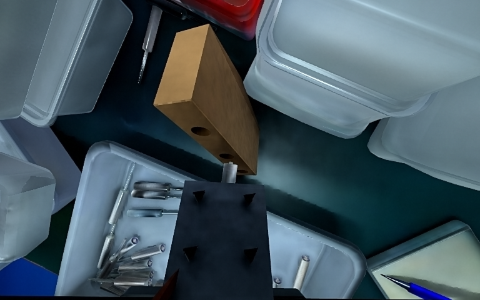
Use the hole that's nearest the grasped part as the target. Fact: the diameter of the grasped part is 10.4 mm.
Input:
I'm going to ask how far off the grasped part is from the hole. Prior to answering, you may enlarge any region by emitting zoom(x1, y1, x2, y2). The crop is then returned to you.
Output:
zoom(180, 120, 280, 220)
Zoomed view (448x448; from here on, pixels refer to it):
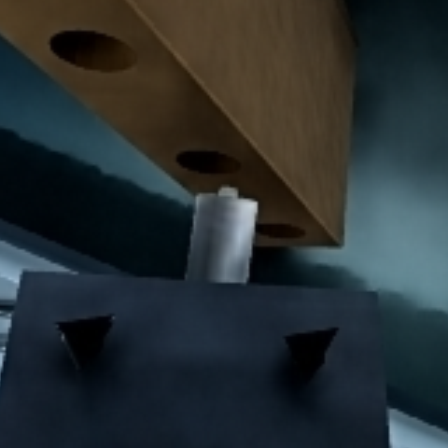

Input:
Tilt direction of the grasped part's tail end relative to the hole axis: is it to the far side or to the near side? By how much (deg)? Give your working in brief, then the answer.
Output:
Leading end at (229, 187)
10 mm back along its center line: (221, 244)
If it were straight, that would be at (222, 243)
The difference has a component of 3.8 px to the far side
At about 1.5 px/mm, that's 3.8 / 1.5 = 2.5 mm
Its tail end leans asin(2.5 / 10) = 14° that way, so its leading end points to the near side
=> Far side, 14°

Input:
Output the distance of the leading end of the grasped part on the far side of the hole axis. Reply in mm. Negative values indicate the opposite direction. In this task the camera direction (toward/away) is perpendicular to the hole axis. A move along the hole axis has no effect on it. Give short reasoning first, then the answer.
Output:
Leading end at (229, 187), hole at (208, 162)
Gap along the axis ≈ 2.4 mm
Pushed straight in, it lands at (230, 174)
Its miss has a component of 8.4 px to the far side
Scale that way ≈ 1.95 px/mm
Offset = 8.4 / 1.95 = 4.3 mm
=> 4.3
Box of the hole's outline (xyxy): [175, 150, 241, 174]
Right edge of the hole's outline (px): (241, 167)
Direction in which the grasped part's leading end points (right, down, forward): [0.13, -0.98, 0.13]
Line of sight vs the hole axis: 70°
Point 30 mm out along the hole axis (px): (184, 342)
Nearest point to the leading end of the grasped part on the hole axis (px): (206, 176)
